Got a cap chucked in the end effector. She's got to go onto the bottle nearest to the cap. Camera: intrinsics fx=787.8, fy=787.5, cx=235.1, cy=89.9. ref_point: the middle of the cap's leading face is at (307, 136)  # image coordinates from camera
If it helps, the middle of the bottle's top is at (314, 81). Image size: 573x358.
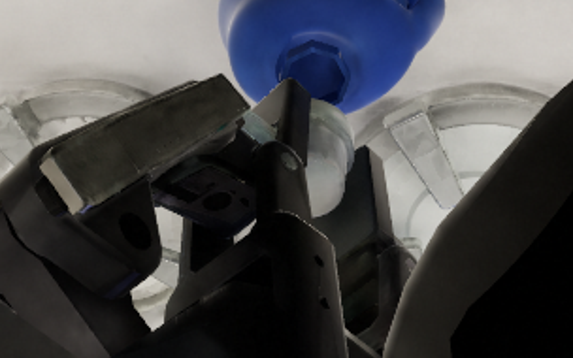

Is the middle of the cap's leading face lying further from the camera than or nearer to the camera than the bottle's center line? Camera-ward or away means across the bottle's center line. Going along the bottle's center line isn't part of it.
Further
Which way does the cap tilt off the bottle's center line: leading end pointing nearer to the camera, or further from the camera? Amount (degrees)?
7 deg nearer
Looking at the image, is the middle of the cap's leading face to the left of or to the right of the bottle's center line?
Left
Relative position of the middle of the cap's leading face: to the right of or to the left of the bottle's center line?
Left
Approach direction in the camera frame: [0.08, -0.38, 0.92]
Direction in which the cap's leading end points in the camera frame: [0.10, -0.50, 0.86]
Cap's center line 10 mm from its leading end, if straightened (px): (307, 153)
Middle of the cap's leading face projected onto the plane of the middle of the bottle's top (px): (307, 119)
